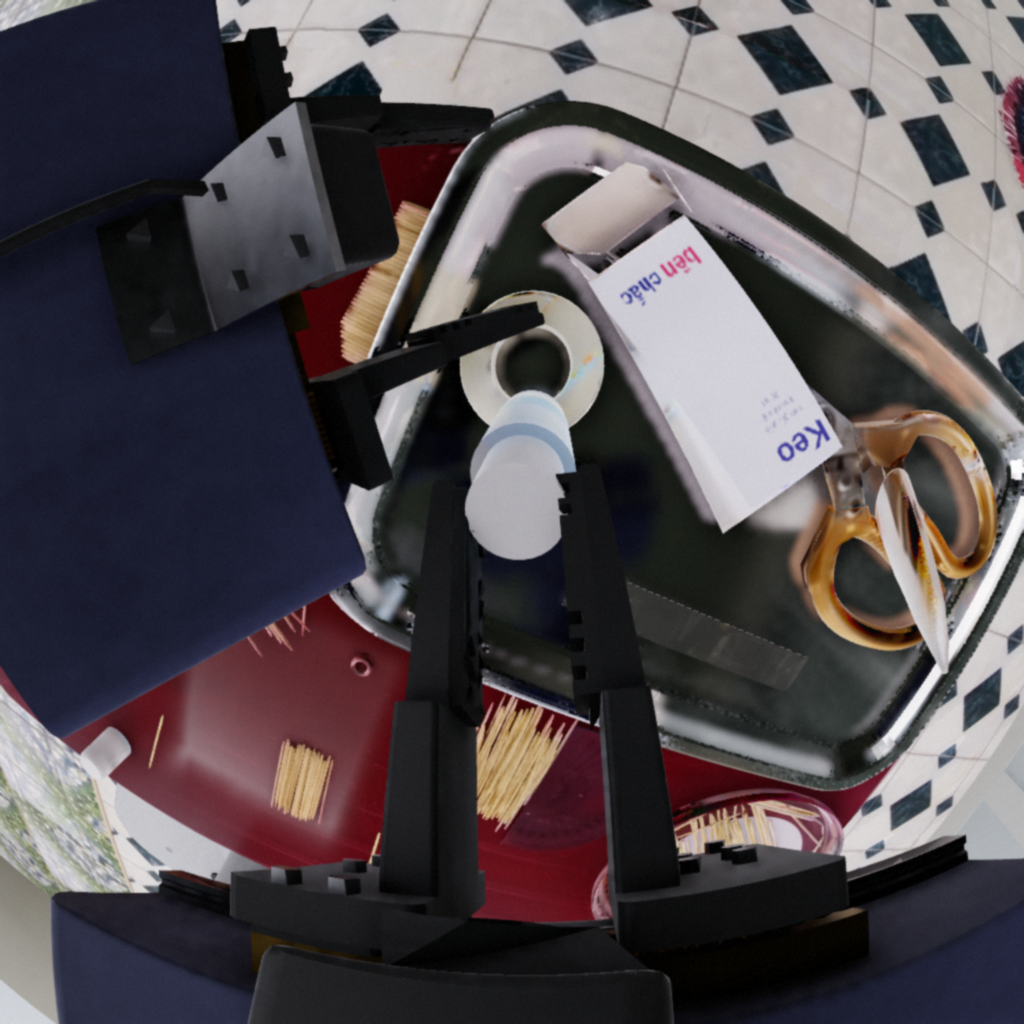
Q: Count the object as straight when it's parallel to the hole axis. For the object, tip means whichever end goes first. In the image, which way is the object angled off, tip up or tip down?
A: Tip up
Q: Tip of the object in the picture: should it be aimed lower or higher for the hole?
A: lower
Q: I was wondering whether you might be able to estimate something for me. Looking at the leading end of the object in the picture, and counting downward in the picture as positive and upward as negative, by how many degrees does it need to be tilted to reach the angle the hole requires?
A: +5°
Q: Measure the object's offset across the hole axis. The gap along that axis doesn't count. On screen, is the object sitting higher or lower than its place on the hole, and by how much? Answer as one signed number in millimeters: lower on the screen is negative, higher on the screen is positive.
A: -18.9 mm
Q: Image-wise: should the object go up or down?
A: Up
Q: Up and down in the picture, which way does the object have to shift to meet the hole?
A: Up
